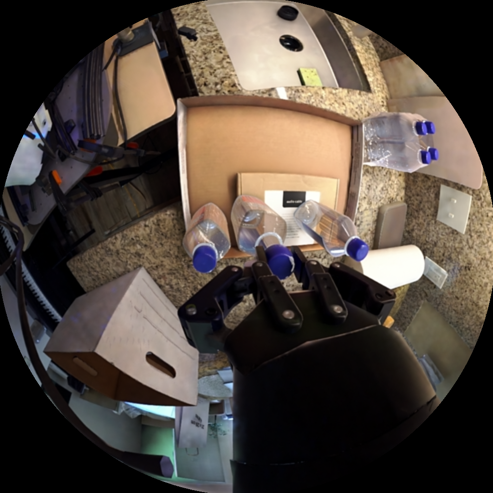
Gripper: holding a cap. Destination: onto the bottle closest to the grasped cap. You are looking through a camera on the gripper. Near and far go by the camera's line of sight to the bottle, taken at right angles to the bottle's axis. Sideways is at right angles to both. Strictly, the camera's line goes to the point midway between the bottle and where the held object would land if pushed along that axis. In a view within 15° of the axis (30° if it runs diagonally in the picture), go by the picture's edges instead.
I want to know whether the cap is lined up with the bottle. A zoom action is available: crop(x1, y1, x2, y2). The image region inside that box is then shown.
crop(220, 190, 320, 290)
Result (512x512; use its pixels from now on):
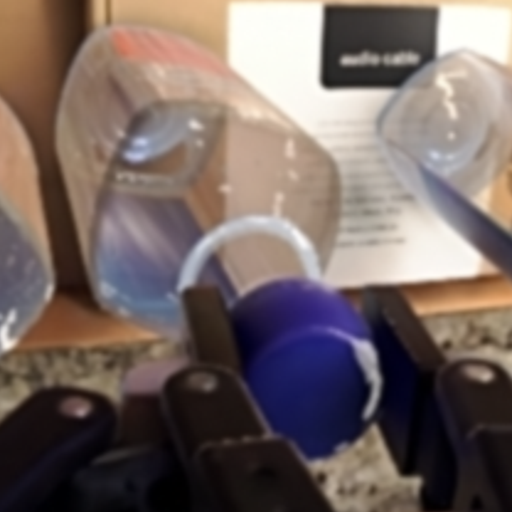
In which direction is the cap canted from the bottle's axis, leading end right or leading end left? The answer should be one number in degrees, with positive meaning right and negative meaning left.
3
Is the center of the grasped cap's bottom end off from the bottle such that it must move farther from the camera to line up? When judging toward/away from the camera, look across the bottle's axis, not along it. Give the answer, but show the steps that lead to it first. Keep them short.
Leading end at (287, 345), bottle at (273, 324)
Gap along the axis ≈ 13.0 mm
Pushed straight on, it lands at (268, 314)
Its miss has a component of 11.4 px closer to the camera
Scale that way ≈ 3.98 px/mm
Offset = 11.4 / 3.98 = 2.9 mm
Final answer: yes
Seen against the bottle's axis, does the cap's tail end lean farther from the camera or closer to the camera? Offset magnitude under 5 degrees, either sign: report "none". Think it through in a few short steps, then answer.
If it were straight, the cap would be seen about 36° from end-on
It's seen about 28° from end-on
Its tail end leans 36 - 28 = 8° closer to the camera, so its leading end points farther from the camera
Final answer: closer
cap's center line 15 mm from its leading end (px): (303, 381)
